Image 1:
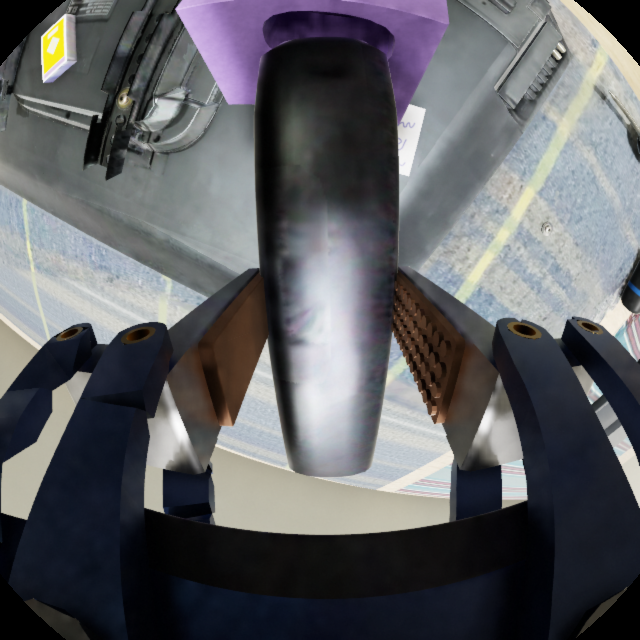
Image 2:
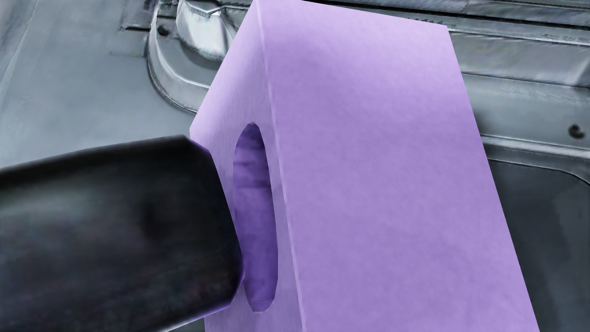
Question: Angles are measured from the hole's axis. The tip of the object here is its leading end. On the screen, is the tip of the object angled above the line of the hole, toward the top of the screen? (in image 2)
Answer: Yes
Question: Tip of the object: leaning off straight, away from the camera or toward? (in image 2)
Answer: Toward
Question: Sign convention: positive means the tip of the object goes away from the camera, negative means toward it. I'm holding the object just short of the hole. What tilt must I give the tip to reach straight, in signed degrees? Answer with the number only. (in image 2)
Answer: 10
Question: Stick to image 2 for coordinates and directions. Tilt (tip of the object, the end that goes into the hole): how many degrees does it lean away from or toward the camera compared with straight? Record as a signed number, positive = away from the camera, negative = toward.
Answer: -10°
